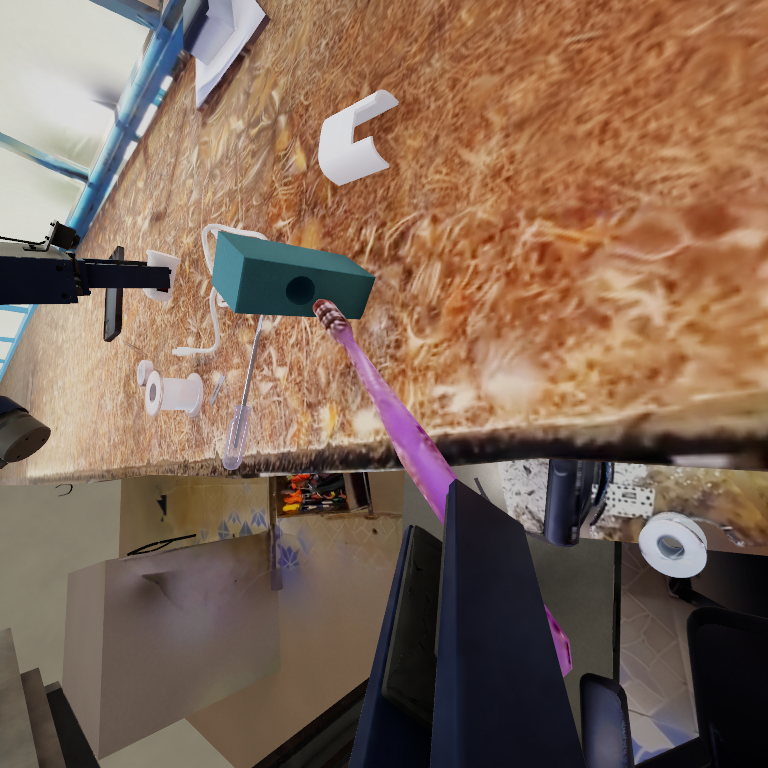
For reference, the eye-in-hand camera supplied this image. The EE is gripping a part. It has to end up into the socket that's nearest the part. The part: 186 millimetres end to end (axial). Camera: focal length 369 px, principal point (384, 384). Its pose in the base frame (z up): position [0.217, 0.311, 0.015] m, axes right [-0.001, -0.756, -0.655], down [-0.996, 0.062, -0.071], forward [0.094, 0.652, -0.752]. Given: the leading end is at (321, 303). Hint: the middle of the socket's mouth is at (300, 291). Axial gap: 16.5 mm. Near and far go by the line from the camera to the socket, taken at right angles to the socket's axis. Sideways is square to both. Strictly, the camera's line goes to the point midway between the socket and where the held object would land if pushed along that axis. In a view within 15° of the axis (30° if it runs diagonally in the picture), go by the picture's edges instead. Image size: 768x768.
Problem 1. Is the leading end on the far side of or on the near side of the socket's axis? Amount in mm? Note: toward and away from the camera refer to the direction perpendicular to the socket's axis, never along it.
far side, 3.6 mm
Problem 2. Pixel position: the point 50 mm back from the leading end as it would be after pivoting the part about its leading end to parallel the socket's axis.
(371, 349)
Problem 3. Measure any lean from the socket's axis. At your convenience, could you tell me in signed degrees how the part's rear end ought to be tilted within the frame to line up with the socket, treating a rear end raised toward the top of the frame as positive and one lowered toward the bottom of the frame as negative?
+9°
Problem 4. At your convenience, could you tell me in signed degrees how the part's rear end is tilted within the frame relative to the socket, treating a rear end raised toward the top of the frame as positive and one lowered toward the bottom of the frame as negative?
-9°
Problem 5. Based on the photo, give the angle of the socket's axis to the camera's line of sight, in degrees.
37°
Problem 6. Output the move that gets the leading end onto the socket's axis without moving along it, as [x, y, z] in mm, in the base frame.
[-0.9, 0.7, 4.4]
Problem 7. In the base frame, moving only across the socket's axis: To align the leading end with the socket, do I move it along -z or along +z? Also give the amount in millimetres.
+z, 4.4 mm
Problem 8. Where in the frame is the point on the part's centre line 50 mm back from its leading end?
(357, 358)
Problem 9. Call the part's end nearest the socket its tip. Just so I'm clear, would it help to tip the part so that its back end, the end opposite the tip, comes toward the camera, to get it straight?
No
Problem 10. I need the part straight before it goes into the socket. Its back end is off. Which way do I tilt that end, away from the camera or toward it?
Away from the camera.
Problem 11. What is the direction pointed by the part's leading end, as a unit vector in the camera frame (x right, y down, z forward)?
[-0.46, -0.66, 0.60]
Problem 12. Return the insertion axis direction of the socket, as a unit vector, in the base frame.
[0.62, 0.78, 0.00]
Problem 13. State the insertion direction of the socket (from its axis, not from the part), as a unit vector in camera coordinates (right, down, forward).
[-0.59, -0.57, 0.57]
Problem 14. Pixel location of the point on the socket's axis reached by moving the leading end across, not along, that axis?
(314, 304)
